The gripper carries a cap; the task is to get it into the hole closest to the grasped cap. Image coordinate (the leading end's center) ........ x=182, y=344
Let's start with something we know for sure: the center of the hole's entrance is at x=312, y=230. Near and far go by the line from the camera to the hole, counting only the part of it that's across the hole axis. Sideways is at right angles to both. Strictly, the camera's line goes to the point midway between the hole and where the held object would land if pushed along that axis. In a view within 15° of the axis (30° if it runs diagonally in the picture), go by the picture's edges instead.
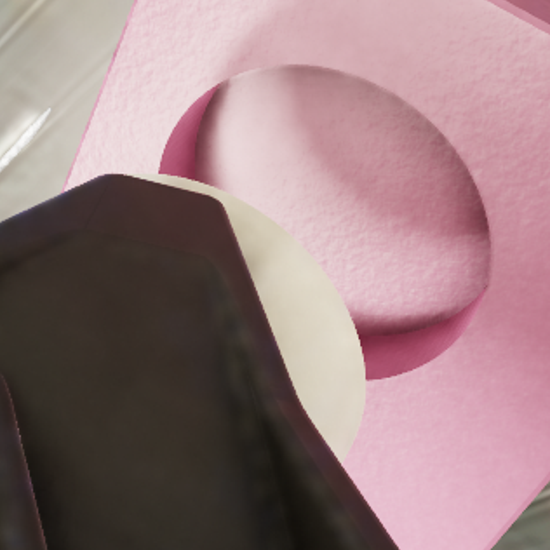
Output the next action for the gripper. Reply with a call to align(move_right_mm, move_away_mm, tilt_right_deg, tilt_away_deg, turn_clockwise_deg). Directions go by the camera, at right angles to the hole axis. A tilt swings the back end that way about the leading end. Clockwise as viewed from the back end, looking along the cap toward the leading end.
align(3.1, -4.0, -1, 0, 0)
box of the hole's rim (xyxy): [157, 64, 490, 381]
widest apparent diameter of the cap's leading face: 384 px
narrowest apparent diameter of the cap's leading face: 284 px
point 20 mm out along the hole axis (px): x=248, y=310
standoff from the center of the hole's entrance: 26.8 mm
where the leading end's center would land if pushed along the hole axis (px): x=275, y=234
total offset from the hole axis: 5.0 mm
